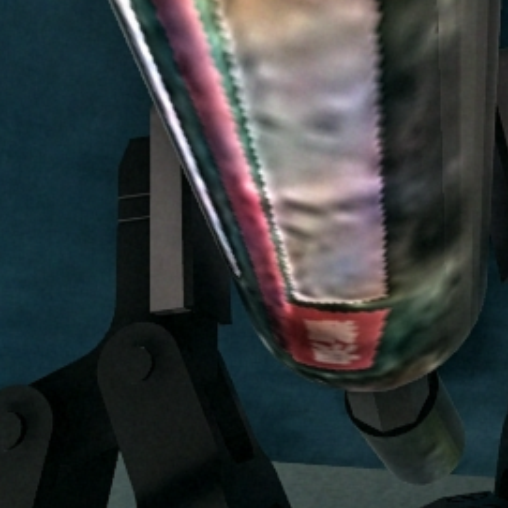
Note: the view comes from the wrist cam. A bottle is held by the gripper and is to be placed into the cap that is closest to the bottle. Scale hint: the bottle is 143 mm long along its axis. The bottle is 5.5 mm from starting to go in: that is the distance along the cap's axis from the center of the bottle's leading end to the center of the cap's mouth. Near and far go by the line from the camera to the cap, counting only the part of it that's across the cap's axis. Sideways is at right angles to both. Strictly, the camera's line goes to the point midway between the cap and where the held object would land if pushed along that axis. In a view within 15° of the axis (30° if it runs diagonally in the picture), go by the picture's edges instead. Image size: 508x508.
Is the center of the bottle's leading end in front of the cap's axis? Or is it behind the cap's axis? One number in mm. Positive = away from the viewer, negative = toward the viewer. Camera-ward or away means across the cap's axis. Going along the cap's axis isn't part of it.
-3.4
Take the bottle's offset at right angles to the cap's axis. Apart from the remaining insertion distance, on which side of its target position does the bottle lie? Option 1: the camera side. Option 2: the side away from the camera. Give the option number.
1
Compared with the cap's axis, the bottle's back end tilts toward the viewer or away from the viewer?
Toward
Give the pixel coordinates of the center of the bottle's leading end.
[387, 389]
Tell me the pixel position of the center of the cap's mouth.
[390, 388]
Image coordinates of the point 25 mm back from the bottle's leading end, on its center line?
[378, 342]
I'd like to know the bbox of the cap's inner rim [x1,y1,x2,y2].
[350, 349, 431, 430]
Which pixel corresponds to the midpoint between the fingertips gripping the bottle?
[338, 115]
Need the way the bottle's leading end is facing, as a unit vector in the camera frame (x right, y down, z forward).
[0.11, 0.71, 0.69]
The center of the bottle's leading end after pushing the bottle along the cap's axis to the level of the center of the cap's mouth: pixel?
[393, 399]
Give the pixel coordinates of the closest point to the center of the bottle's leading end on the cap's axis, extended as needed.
[384, 378]
